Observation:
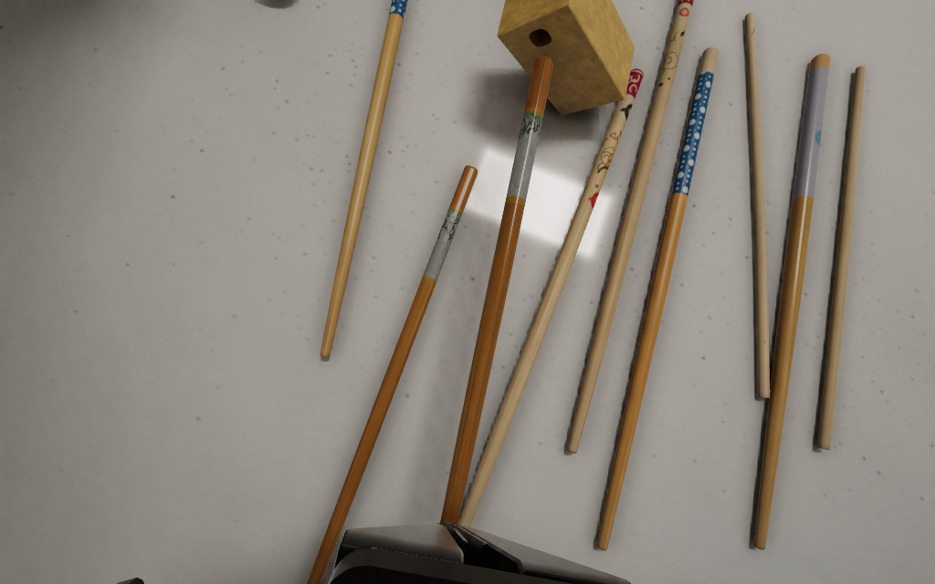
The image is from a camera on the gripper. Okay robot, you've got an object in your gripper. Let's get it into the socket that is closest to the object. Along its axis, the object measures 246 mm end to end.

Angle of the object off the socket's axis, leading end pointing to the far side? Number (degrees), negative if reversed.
-1
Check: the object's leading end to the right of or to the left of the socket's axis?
Right
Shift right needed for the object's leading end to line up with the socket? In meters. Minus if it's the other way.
-0.004
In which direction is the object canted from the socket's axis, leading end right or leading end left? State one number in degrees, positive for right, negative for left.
0
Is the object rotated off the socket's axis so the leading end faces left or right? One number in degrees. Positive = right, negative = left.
0
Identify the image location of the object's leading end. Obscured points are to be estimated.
(544, 62)
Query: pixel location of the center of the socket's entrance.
(540, 38)
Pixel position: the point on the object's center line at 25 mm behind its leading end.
(531, 122)
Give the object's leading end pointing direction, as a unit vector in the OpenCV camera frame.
[0.21, -0.97, 0.13]
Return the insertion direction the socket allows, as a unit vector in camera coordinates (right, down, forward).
[0.22, -0.96, 0.15]
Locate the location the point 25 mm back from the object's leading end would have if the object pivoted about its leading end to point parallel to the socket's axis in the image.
(531, 121)
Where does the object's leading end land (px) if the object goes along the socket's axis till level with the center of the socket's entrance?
(549, 38)
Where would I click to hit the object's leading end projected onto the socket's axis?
(535, 61)
